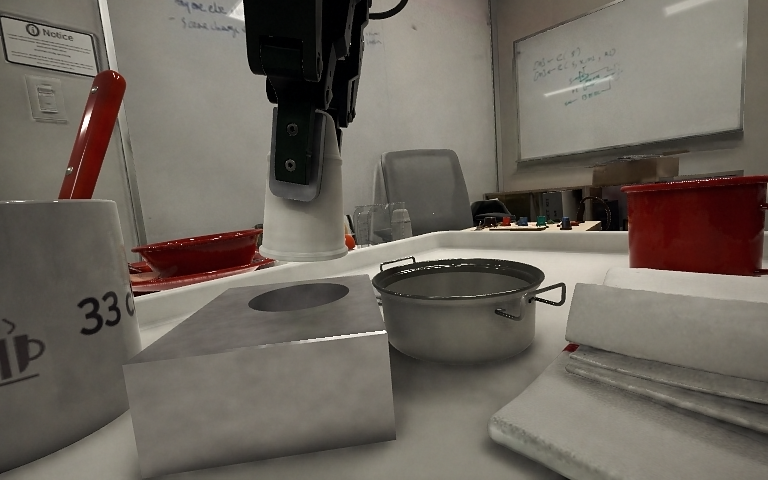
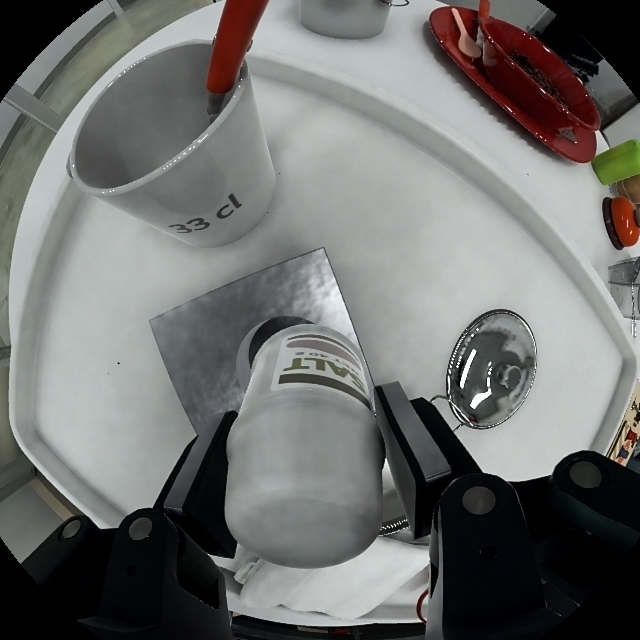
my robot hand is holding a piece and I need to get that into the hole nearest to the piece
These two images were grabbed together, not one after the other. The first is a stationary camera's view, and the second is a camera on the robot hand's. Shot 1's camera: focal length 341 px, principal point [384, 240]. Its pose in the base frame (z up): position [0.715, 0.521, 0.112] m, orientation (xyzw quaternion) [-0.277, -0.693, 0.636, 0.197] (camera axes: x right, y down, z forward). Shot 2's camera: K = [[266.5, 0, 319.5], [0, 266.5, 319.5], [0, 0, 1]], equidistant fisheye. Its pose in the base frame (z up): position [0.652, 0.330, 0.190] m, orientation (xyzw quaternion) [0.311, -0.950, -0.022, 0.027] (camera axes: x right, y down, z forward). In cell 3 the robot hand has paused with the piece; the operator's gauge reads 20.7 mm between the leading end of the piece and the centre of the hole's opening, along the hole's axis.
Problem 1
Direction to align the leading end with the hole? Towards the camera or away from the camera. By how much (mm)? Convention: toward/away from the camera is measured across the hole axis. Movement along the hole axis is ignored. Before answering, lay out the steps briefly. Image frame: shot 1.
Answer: Shot 1: leading end at [304, 252], hole at [300, 295]
Shot 2: leading end at [309, 380], hole at [287, 368]
Let g be the gap along the axis, d the offset away from shot 1's camera, and s the offset to the right in shot 1
s ≈ 4.6 mm
In shot 1 it looks 22.3 mm out along the axis: 0.97 g + 0.24 d = 22.3
In shot 2 it looks 1.7 mm out along the axis: 0.25 g - 0.72 d + 0.65 s = 1.7
Solving: g = 20.8 mm, d = 9.0 mm
Answer: 9.0 mm towards
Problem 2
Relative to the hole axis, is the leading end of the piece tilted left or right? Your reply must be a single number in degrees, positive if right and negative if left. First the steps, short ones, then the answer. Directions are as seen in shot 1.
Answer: Leading end at [304, 252]
20 mm back along its center line: [305, 214]
If it were straight, that would be at [300, 214]
The difference has a component of 4.3 px right
At about 1.96 px/mm, that's 4.3 / 1.96 = 2.2 mm
Its back end leans asin(2.2 / 20) = 6° that way, so its leading end points left
Answer: -6
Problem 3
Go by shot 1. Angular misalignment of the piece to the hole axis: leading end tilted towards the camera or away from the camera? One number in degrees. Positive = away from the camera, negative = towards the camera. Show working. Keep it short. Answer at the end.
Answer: If it were straight, the piece would be seen about 83° from end-on
It's seen about 78° from end-on
Its back end leans 83 - 78 = 5° towards the camera, so its leading end points away from the camera
Answer: +5
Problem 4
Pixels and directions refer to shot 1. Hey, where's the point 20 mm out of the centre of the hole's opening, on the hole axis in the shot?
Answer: [296, 256]
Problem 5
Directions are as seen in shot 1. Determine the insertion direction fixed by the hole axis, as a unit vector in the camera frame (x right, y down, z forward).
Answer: [0.08, 0.99, 0.11]
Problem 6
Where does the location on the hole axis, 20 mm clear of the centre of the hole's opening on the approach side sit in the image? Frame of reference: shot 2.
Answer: [283, 380]
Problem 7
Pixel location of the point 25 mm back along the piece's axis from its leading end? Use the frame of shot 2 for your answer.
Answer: [306, 413]
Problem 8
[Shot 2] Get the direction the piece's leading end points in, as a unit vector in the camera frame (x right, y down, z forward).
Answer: [-0.01, -0.20, 0.98]
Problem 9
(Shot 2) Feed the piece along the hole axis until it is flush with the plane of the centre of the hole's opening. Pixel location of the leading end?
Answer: [309, 368]
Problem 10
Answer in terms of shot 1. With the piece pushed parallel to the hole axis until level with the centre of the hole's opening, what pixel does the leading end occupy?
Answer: [308, 290]
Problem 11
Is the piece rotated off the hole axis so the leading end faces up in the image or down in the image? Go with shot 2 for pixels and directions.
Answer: Up
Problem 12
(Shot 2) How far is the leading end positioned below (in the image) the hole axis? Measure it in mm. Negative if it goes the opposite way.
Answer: -0.3
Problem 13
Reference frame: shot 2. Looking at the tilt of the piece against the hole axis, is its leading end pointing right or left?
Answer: Right
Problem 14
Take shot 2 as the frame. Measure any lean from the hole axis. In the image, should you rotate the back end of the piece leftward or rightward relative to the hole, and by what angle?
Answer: Rightward, 2°
